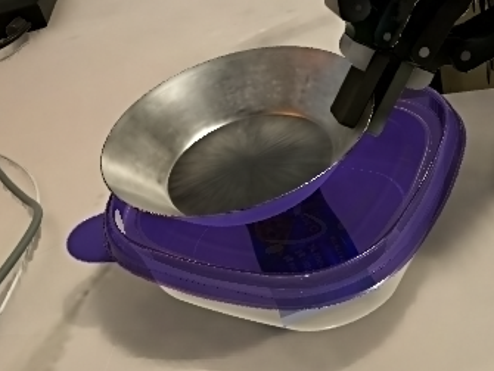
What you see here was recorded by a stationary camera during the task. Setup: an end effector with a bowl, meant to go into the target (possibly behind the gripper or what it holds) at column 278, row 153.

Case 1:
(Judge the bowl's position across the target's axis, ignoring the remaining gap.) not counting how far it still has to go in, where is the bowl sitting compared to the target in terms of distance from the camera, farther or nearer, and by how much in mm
nearer, 7 mm

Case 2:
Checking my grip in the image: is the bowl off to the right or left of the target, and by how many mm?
Left, 16 mm

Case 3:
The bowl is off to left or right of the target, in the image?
Left

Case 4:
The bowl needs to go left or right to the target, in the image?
Right
